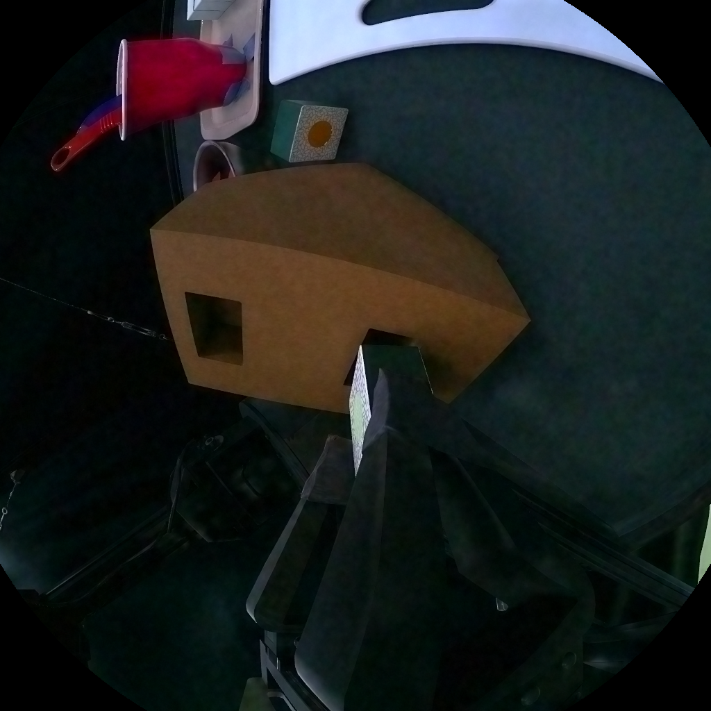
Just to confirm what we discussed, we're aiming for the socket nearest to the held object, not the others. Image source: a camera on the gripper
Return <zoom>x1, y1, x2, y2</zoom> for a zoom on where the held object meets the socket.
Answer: <zoom>330, 250, 490, 410</zoom>
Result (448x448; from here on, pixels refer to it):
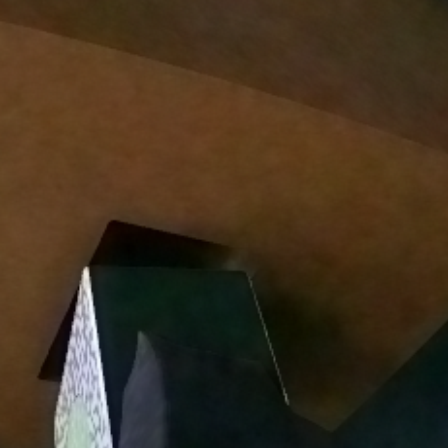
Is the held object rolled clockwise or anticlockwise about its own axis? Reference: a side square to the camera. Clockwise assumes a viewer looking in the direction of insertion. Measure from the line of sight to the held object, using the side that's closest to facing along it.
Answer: clockwise
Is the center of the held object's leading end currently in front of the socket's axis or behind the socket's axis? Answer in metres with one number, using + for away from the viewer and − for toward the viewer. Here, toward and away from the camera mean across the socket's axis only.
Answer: -0.0001
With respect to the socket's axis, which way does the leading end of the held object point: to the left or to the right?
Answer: left
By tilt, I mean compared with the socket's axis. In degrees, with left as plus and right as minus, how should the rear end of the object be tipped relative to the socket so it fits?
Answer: +6.1°
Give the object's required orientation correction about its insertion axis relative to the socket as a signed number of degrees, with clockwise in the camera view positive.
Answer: 8.9°
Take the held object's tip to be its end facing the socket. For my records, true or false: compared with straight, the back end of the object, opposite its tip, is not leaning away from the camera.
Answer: True
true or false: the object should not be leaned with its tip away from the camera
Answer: true
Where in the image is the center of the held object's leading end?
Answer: [140, 351]
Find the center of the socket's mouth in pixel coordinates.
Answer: [141, 323]
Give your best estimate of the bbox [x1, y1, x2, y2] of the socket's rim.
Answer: [35, 218, 267, 400]
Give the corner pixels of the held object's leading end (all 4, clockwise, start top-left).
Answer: [84, 258], [247, 264], [182, 420], [52, 422]
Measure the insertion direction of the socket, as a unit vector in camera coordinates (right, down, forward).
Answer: [0.02, -0.78, 0.63]
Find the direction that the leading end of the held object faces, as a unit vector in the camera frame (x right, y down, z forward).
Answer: [-0.08, -0.75, 0.66]
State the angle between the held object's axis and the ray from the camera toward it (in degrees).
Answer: 53.5°
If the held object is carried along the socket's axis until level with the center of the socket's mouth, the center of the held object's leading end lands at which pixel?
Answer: [139, 322]
